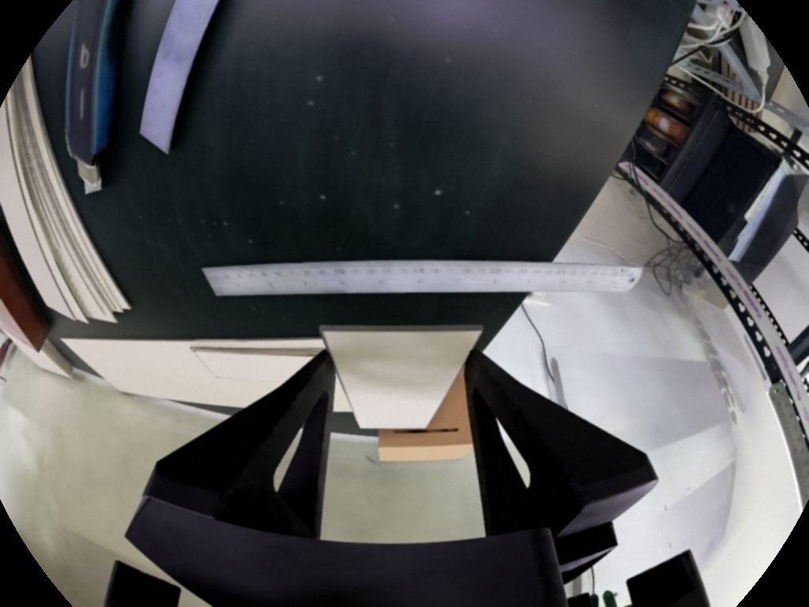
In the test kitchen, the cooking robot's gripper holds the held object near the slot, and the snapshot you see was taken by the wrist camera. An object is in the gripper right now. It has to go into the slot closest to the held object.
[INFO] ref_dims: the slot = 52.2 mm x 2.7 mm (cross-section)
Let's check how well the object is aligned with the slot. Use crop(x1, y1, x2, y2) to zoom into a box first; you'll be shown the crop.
crop(290, 220, 520, 450)
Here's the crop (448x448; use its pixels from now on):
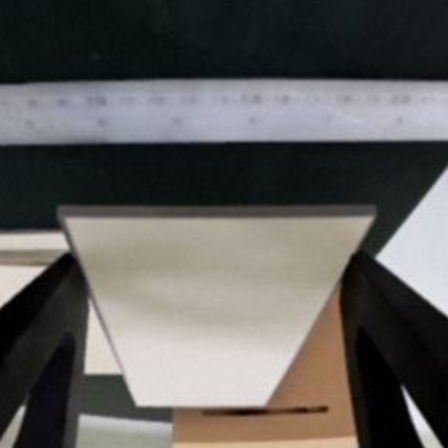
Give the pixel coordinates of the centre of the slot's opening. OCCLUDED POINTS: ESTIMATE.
(266, 411)
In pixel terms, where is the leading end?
(201, 404)
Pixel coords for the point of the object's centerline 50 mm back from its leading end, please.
(203, 377)
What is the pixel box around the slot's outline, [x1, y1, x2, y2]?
[202, 406, 328, 416]
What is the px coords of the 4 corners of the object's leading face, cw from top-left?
(137, 401), (264, 401), (264, 406), (137, 406)
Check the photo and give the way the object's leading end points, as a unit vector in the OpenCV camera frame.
[-0.05, 0.55, 0.83]
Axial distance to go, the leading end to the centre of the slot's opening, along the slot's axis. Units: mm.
4.2 mm
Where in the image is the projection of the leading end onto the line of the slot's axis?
(267, 408)
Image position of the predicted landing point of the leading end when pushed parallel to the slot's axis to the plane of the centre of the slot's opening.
(200, 408)
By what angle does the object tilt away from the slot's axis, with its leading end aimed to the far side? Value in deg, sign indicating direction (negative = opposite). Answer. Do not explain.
+8
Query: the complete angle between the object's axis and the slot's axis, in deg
8°
